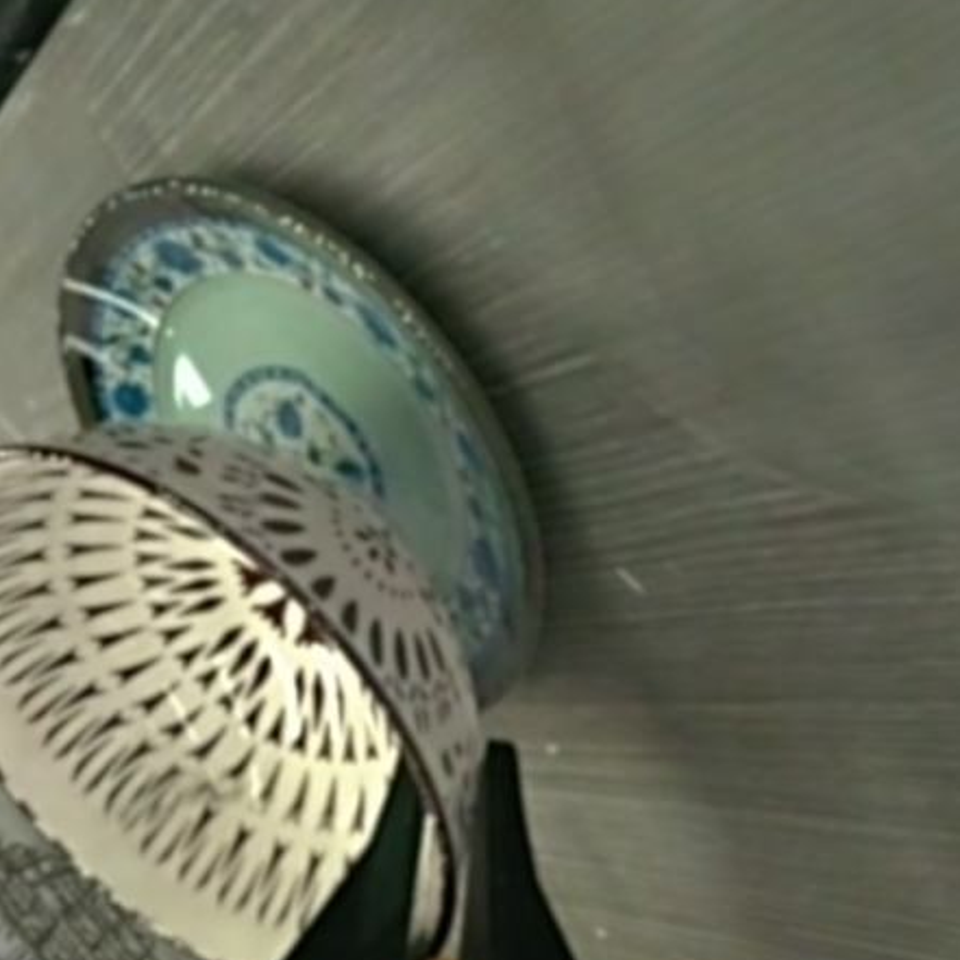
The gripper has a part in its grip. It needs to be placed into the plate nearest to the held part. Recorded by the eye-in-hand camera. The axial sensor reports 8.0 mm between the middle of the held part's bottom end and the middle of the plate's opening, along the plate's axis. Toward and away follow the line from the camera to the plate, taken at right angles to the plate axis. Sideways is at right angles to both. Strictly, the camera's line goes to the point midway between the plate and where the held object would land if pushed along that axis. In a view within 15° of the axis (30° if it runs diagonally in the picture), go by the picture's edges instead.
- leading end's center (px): [333, 557]
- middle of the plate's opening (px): [260, 486]
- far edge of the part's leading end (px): [279, 598]
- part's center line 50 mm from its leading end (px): [187, 709]
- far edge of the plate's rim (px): [168, 575]
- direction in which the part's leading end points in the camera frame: [0.45, -0.40, 0.80]
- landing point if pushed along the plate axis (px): [354, 537]

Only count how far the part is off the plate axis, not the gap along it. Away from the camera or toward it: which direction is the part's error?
Toward the camera.

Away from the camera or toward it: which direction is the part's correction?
Away from the camera.

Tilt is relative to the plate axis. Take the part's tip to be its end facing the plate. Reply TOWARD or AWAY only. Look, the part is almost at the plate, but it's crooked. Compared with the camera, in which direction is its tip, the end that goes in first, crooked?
AWAY

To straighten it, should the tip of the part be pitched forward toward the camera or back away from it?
The tip should be pitched forward toward the camera.

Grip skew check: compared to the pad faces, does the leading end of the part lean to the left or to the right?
right
